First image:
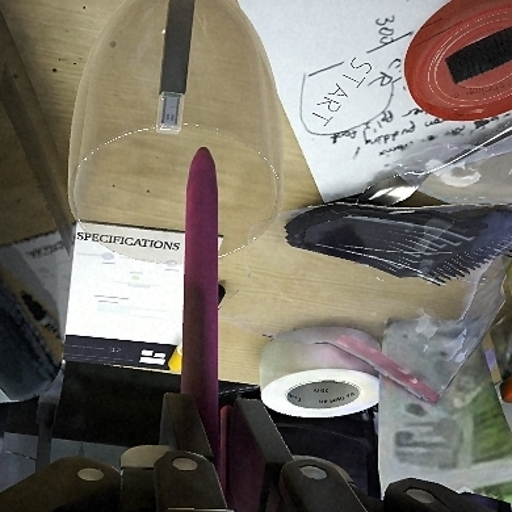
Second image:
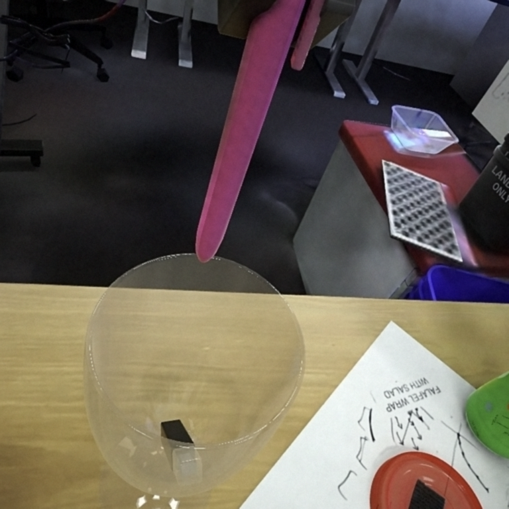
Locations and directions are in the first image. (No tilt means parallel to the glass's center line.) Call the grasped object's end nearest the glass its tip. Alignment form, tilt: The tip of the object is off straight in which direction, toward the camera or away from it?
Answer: The tip is off straight by 5° toward the camera.
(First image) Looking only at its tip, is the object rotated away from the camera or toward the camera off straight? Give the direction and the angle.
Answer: Toward the camera, 5°
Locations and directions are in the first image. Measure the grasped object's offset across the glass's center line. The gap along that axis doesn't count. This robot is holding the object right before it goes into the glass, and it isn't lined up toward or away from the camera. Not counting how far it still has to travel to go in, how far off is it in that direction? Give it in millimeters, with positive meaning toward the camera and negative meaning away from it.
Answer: +30.9 mm
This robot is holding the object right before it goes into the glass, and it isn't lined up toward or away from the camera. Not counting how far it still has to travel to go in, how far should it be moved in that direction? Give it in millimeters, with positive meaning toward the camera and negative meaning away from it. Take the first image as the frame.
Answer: -30.9 mm
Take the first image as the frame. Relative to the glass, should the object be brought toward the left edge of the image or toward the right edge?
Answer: It should be brought toward the left edge.
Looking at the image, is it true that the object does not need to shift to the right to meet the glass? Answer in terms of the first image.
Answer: Yes
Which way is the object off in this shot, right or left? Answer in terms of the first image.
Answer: It's off to the right.
